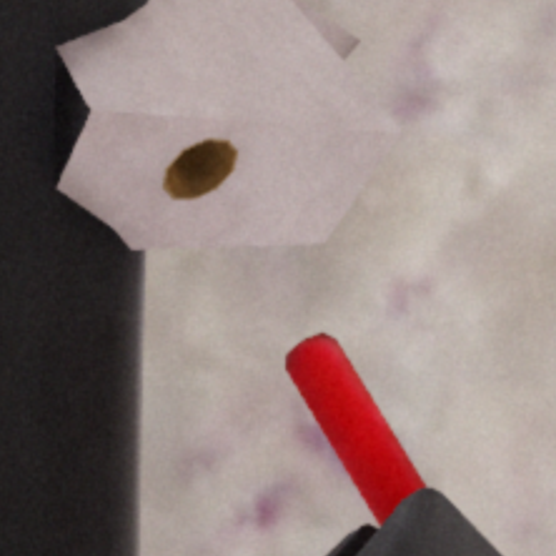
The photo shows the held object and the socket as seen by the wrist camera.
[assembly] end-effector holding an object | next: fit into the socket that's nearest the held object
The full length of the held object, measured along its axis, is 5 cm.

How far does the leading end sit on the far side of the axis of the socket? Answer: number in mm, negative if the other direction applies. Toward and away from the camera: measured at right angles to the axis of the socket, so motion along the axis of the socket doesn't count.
2.9

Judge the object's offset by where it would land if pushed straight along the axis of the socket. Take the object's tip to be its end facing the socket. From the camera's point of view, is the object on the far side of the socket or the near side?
The far side

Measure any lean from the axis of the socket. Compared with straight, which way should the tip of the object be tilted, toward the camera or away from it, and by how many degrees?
Away from the camera, 19°

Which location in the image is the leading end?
(302, 340)

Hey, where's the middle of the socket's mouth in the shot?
(200, 169)

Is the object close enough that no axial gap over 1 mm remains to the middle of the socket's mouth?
No

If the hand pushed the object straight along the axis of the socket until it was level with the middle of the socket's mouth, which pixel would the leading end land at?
(204, 184)
